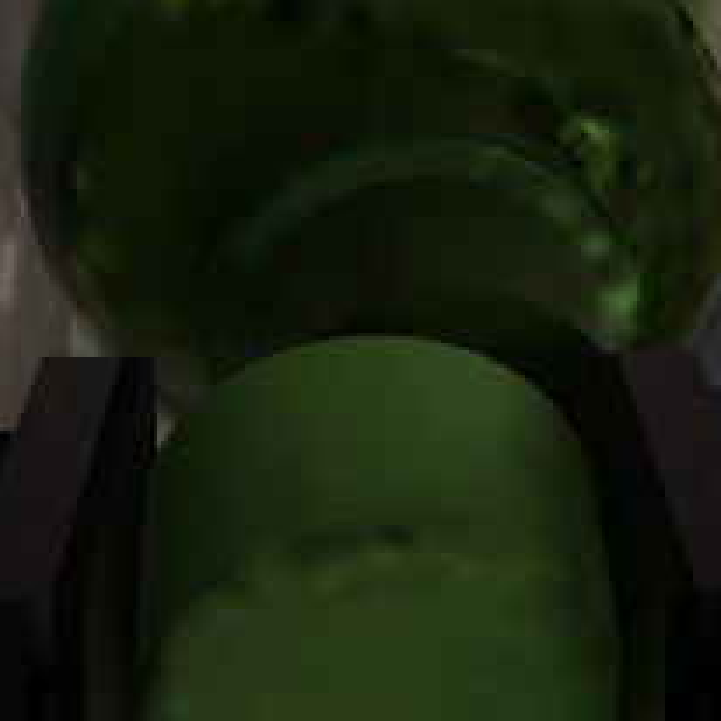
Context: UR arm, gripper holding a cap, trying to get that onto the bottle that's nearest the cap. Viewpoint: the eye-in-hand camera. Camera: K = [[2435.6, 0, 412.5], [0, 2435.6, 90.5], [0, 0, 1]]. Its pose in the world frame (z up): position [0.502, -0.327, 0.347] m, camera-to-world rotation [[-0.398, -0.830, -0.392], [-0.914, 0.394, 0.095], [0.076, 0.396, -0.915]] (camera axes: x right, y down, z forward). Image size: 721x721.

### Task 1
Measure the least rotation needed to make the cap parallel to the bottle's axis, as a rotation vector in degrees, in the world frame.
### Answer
[3, 6, 0]
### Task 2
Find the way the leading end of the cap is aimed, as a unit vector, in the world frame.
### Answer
[0.10, -0.06, -0.99]
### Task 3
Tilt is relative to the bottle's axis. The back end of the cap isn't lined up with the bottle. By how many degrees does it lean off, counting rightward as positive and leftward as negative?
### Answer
-2°
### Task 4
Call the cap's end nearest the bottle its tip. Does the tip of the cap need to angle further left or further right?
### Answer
Further left
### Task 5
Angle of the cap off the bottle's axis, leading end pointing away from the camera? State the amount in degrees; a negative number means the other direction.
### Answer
-7
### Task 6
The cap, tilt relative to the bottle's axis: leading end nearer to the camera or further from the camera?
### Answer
nearer
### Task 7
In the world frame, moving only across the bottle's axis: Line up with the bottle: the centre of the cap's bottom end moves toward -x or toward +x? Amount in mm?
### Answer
-x, 2 mm
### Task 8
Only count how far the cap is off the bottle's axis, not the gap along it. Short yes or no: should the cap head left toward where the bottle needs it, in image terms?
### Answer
No
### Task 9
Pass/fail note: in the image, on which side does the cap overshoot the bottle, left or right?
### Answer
Left
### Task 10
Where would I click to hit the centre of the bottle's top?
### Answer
(445, 463)
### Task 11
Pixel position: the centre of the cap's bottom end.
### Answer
(369, 518)
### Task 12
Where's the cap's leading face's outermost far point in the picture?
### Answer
(394, 685)
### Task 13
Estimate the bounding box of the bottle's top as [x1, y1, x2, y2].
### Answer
[248, 289, 639, 625]
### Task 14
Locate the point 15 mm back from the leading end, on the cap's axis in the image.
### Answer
(380, 684)
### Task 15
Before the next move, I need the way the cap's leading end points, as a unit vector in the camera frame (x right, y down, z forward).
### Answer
[-0.06, -0.50, 0.86]
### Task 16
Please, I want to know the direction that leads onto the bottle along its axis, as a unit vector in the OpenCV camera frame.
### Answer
[-0.08, -0.40, 0.92]
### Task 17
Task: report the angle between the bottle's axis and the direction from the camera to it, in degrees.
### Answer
32°
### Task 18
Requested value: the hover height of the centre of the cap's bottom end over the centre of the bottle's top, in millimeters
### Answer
6 mm
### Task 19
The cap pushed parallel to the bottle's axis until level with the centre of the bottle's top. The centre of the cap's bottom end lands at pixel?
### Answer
(364, 469)
